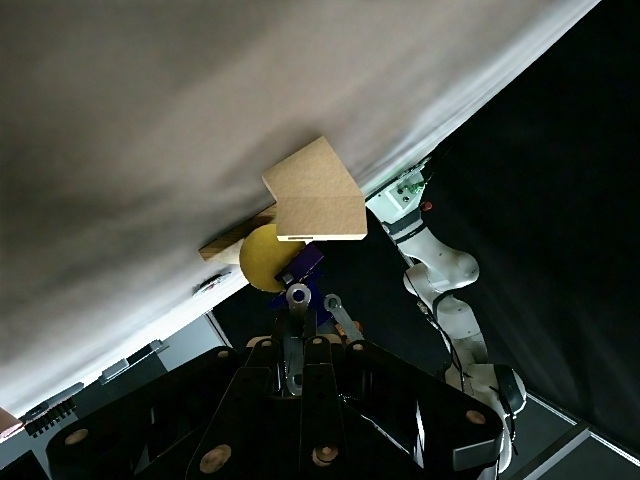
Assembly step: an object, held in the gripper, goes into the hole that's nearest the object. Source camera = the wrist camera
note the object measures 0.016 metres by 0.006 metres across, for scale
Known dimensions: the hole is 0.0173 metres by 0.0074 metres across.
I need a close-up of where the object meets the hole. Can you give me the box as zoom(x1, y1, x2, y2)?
zoom(180, 210, 370, 400)
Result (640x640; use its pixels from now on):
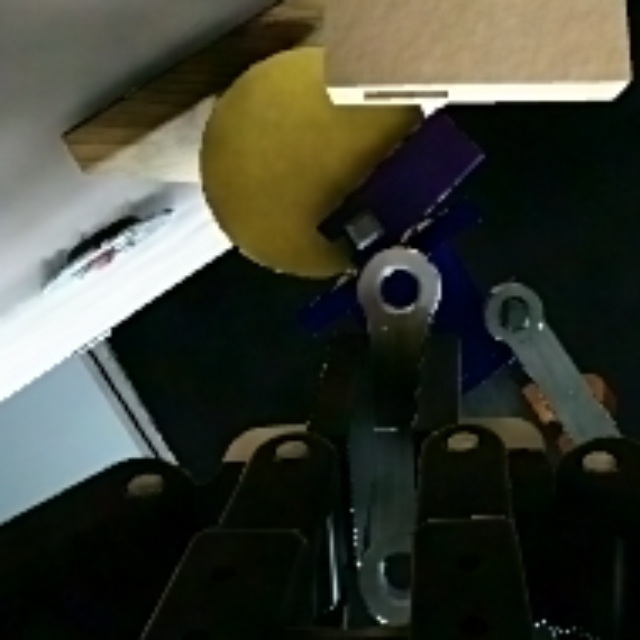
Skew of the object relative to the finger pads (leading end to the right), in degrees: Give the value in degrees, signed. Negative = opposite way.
0
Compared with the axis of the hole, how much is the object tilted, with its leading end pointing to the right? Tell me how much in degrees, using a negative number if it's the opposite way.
0
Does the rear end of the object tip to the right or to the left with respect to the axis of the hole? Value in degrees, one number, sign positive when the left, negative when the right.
0
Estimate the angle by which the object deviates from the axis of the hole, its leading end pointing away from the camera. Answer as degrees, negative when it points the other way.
-2
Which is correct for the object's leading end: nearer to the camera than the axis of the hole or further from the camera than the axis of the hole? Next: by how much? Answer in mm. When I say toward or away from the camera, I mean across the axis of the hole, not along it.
Can't tell exactly from this view: probably between 2 mm nearer and 11 mm further. I'd look again from closer, or from another side.
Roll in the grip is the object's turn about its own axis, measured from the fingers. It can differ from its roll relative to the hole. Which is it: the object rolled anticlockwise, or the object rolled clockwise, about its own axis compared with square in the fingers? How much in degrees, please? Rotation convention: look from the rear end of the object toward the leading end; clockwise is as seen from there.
Anticlockwise, 2 degrees
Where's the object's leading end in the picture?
[399, 247]
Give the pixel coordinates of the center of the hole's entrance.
[405, 95]
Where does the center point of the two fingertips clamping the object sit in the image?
[400, 388]
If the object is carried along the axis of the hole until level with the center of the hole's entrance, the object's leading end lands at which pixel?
[397, 99]
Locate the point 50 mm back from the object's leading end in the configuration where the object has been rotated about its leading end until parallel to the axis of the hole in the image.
[402, 521]
